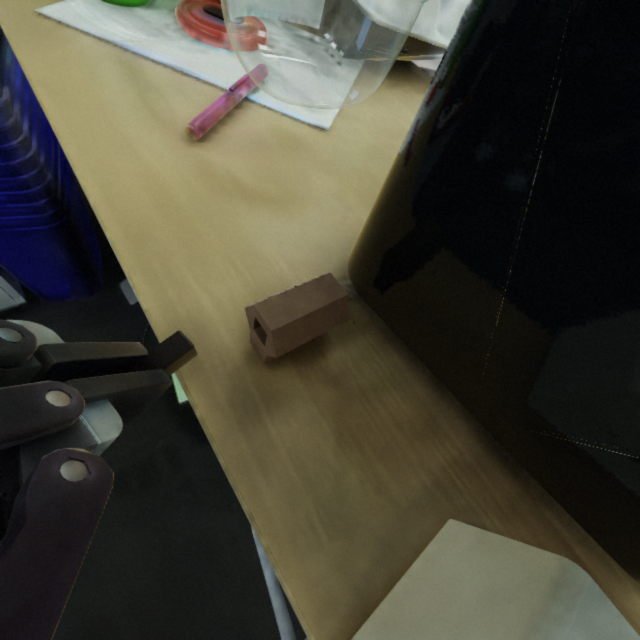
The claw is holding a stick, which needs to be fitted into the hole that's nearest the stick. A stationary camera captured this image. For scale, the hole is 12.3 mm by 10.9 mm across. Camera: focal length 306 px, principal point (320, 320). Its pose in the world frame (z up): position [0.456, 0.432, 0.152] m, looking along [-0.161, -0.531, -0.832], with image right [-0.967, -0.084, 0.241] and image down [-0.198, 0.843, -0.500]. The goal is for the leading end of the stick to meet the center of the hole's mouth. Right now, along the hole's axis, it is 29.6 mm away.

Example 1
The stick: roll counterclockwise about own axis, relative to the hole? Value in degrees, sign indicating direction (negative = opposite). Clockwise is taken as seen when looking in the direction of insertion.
-3
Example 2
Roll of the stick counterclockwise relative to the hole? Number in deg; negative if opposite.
-3
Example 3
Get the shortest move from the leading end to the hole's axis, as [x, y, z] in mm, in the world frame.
[-4.0, 4.7, -7.3]
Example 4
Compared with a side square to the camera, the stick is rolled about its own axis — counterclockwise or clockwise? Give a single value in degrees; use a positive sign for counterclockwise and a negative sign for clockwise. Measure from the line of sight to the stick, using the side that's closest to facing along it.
+22
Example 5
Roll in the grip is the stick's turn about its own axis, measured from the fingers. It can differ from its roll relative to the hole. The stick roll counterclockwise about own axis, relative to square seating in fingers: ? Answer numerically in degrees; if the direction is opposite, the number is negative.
0
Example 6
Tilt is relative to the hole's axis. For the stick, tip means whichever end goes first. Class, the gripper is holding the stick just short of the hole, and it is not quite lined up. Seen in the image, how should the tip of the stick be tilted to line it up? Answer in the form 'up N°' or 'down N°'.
down 14°
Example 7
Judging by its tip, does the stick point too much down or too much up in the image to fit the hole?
up
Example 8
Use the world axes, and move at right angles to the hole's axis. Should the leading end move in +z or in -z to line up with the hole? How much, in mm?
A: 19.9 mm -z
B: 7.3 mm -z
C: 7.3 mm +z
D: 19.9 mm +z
B
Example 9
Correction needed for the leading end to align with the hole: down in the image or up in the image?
down
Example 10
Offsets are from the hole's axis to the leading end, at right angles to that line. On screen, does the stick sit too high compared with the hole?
Yes
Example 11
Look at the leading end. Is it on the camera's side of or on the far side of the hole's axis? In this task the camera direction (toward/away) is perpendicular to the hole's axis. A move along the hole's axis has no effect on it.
camera's side
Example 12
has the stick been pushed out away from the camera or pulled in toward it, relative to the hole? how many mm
pulled in toward the camera, 4.0 mm
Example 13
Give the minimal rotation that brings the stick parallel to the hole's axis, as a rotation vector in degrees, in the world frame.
[4, -5, -12]
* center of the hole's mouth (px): (259, 331)
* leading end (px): (189, 341)
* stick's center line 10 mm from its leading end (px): (167, 357)
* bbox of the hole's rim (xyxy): [253, 316, 267, 346]
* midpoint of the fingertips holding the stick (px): (140, 379)
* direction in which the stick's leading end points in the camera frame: [0.68, -0.60, 0.42]
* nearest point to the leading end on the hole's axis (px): (198, 360)
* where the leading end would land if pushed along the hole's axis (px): (254, 313)
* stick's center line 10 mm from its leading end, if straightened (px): (164, 352)
